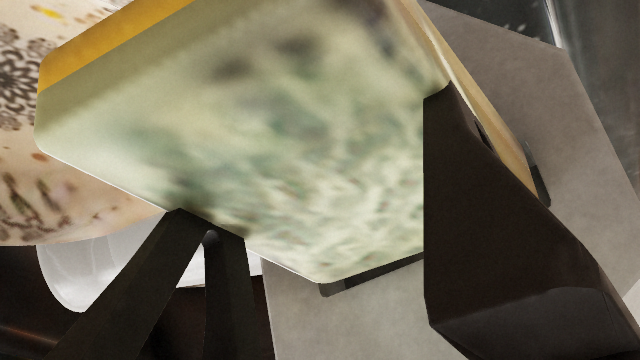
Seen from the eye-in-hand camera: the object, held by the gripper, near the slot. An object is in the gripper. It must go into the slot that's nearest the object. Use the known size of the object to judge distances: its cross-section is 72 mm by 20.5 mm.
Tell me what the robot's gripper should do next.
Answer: Turn the object 4 degrees anticlockwise, as seen from its back end. Then push it straight in.

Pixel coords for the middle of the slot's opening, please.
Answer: (419, 221)

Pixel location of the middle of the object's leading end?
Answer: (419, 221)

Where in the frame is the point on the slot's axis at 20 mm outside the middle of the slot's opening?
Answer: (391, 198)

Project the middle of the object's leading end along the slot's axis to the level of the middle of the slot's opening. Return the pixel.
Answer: (420, 222)

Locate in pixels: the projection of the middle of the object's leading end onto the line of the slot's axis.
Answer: (418, 220)
